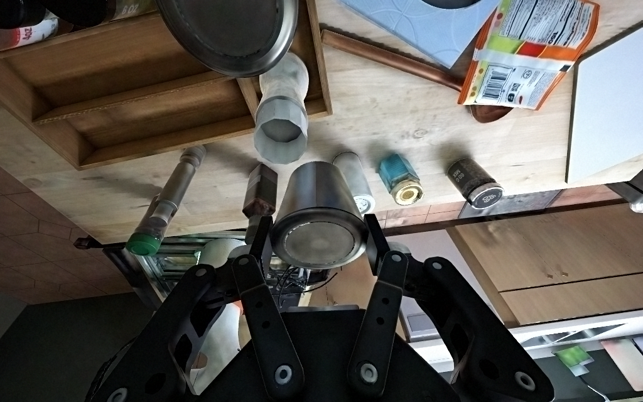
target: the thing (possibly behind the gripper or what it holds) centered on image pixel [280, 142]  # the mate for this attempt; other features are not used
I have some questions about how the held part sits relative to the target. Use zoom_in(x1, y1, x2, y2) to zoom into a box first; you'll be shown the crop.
zoom_in(210, 70, 420, 280)
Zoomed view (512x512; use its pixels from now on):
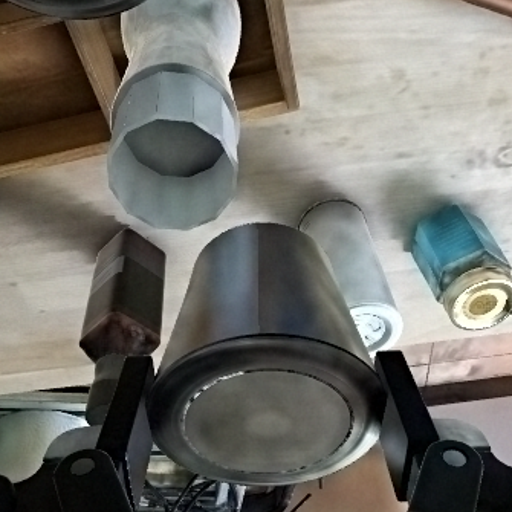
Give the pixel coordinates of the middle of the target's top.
[173, 177]
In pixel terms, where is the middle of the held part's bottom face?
[262, 281]
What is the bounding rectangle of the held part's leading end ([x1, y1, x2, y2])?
[192, 221, 332, 331]
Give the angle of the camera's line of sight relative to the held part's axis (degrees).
39
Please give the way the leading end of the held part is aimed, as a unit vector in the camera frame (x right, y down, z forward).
[-0.03, -0.68, 0.73]
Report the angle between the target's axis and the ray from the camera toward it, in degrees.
30
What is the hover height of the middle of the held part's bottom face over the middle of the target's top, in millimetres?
20.0
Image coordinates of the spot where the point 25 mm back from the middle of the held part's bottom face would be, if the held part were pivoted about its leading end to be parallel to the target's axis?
[269, 333]
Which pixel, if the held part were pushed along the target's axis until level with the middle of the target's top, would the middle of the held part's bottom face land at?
[258, 245]
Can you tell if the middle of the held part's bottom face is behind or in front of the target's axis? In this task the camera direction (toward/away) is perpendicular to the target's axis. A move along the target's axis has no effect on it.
behind
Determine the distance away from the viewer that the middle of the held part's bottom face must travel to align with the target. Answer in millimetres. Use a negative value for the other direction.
-29.0
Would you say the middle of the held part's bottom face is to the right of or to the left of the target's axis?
right
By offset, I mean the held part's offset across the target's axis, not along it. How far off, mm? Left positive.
-28.3 mm
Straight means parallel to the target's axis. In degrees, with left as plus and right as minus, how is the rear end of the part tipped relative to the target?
+4°
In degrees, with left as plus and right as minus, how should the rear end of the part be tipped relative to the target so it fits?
-4°
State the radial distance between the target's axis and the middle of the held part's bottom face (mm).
40.5
